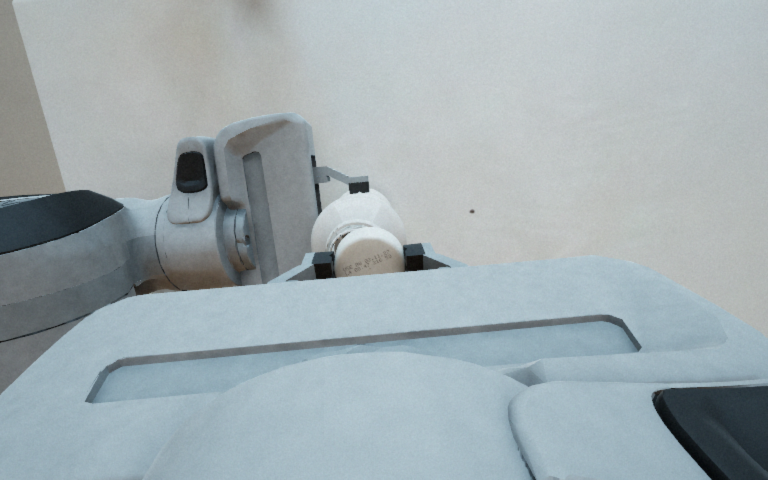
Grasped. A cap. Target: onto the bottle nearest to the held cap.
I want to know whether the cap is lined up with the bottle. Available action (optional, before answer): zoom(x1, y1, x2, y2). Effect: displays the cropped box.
zoom(270, 180, 440, 350)
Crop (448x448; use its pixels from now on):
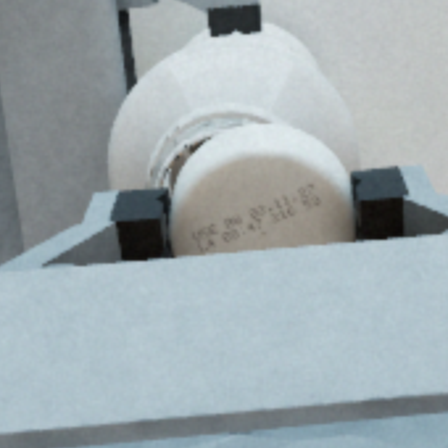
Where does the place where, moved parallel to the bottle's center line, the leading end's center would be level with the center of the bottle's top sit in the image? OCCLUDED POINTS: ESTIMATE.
(263, 201)
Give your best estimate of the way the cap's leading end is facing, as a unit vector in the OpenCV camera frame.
[-0.05, -0.37, 0.93]
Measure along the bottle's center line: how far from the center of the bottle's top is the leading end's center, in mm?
Can't tell exactly from nearly end-on: probably 0 to 12 mm. A side view would settle it.
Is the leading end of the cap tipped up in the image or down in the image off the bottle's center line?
Up
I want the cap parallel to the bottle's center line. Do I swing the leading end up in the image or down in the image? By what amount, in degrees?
10° down
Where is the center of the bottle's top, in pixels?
(228, 204)
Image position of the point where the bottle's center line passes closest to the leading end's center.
(227, 211)
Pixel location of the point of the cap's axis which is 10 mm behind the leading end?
(263, 229)
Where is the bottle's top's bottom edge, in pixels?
(229, 276)
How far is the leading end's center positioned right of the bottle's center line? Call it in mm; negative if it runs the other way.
7.6
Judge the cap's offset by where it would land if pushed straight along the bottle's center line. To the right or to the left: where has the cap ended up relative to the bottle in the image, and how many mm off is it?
To the right, 7.6 mm
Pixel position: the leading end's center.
(263, 208)
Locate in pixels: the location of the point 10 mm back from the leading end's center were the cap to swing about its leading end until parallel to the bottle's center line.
(263, 220)
